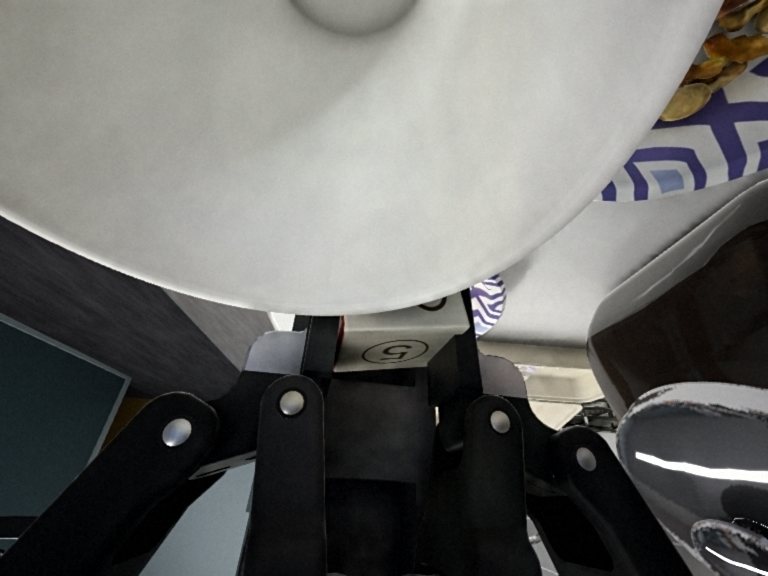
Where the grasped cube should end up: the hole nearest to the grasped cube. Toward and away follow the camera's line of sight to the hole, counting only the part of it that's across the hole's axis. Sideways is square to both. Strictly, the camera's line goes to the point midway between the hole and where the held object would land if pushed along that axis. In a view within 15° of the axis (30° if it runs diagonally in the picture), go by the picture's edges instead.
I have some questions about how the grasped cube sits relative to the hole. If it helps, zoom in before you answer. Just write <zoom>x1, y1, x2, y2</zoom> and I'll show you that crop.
<zoom>290, 230, 460, 400</zoom>
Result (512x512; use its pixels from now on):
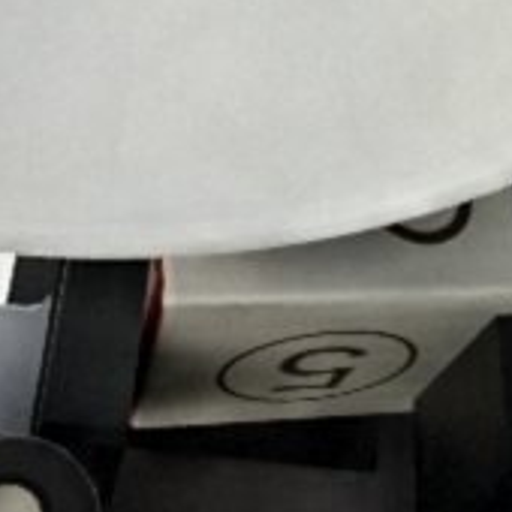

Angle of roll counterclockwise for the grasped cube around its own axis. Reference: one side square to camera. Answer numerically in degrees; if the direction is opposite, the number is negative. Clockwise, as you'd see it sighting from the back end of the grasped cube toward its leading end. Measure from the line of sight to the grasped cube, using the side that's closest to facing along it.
29

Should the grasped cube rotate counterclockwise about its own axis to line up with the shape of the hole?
no

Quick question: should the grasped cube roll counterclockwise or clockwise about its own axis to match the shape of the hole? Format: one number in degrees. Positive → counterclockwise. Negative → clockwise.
-10

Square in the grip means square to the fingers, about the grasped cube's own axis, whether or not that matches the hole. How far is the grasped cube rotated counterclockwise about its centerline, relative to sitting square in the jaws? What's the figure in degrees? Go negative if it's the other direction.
10
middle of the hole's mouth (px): [248, 324]
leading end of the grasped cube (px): [263, 284]
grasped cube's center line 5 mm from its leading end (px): [272, 264]
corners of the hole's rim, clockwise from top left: [130, 190], [376, 225], [378, 473], [92, 444]
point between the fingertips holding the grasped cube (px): [308, 123]
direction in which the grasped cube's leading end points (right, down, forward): [-0.21, 0.51, 0.83]
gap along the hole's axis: 11 mm
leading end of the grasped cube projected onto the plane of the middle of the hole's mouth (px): [245, 322]
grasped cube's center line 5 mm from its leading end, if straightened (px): [272, 264]
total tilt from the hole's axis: 0°
